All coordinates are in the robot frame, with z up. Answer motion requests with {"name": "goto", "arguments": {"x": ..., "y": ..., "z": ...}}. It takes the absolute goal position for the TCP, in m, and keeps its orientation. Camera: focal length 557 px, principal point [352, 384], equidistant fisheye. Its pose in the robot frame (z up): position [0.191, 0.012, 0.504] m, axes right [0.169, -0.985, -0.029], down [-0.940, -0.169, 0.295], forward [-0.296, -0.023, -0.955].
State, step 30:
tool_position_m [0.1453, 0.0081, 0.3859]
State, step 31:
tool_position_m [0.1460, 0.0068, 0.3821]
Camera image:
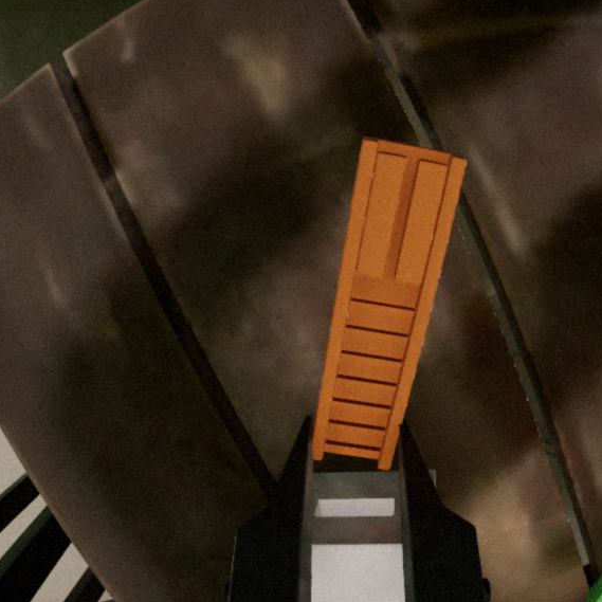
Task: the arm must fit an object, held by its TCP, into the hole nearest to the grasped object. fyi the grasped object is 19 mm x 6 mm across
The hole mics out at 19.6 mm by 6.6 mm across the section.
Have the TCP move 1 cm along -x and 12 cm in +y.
{"name": "goto", "arguments": {"x": 0.1360, "y": 0.1268, "z": 0.3821}}
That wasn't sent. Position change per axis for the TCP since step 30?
[0.0007, -0.0013, -0.0038]
